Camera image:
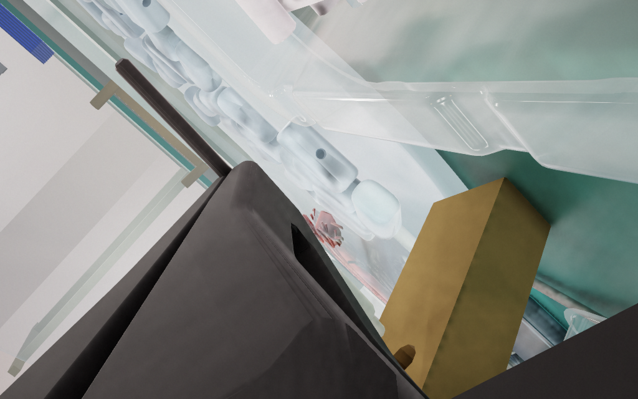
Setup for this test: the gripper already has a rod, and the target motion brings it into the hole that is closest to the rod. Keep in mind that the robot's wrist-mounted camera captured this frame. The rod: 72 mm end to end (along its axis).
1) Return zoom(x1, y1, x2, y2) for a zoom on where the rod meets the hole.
zoom(360, 299, 460, 399)
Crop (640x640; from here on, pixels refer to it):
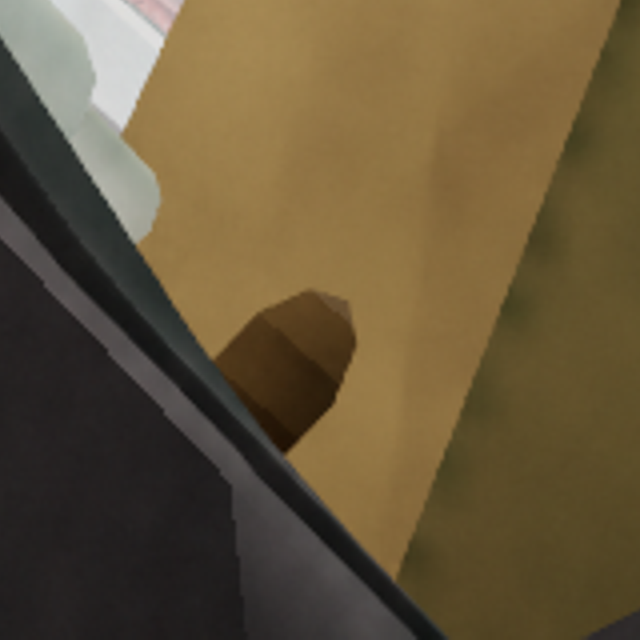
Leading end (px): [123, 217]
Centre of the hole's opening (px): [270, 382]
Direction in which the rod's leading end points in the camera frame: [0.54, 0.63, 0.56]
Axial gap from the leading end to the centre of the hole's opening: 6.7 mm
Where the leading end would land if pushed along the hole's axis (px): [266, 344]
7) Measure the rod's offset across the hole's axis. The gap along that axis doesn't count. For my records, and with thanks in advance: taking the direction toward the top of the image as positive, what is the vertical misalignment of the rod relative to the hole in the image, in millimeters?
+0.8 mm
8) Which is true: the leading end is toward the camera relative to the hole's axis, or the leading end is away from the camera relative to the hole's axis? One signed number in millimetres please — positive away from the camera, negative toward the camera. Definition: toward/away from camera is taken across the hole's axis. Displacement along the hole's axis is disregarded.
1.6
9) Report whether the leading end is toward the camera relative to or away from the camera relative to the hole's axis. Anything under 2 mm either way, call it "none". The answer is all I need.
none
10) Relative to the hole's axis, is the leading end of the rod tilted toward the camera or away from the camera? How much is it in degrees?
Away, 17°
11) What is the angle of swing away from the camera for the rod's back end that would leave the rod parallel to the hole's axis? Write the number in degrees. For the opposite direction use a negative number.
17
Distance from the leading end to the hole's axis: 1.8 mm
